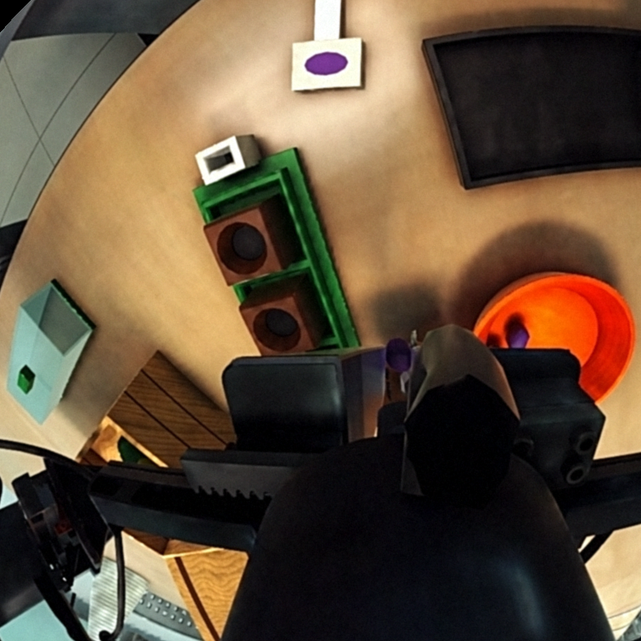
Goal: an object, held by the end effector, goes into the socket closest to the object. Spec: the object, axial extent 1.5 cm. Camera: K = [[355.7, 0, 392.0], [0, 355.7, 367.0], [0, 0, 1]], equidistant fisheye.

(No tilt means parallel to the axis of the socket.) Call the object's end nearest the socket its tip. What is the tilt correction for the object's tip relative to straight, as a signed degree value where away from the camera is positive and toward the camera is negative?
+16°
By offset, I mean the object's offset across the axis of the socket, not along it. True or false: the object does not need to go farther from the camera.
True
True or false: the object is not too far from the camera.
False
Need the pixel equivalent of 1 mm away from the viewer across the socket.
1.9
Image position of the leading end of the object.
[403, 367]
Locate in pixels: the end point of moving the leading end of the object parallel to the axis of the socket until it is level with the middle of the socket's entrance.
[408, 377]
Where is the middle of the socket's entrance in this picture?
[417, 380]
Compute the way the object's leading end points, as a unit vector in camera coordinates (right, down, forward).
[0.28, 0.69, 0.67]
